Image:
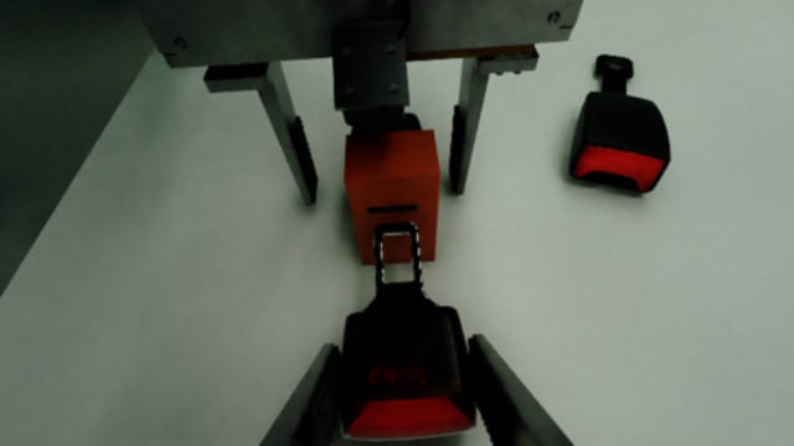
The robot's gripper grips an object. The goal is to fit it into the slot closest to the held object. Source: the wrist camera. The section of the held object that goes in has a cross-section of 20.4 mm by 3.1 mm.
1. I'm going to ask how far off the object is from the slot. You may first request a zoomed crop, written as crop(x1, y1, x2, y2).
crop(250, 180, 510, 440)
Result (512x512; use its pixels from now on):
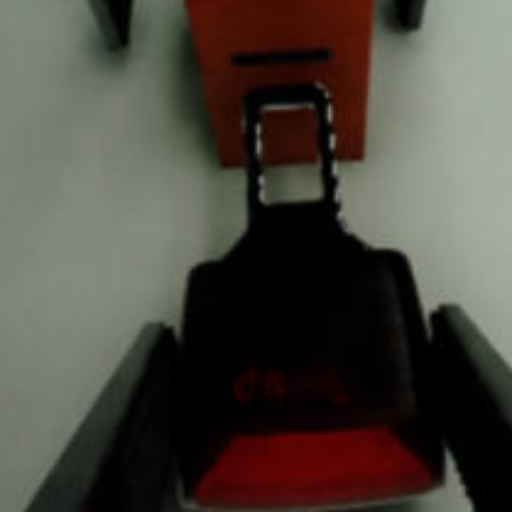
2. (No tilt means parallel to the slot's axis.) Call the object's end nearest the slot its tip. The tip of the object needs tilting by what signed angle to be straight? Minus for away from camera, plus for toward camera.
-13°
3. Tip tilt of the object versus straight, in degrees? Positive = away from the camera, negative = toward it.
-13°
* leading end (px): [285, 86]
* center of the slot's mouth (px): [281, 57]
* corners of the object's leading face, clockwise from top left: [246, 86], [324, 81], [324, 86], [247, 91]
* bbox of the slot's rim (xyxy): [235, 49, 326, 66]
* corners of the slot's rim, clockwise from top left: [235, 55], [326, 49], [326, 60], [237, 66]
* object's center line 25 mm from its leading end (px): [292, 189]
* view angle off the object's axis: 66°
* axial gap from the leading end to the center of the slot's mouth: 7.5 mm
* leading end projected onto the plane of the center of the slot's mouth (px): [284, 61]
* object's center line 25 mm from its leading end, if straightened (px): [290, 179]
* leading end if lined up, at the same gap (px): [282, 82]
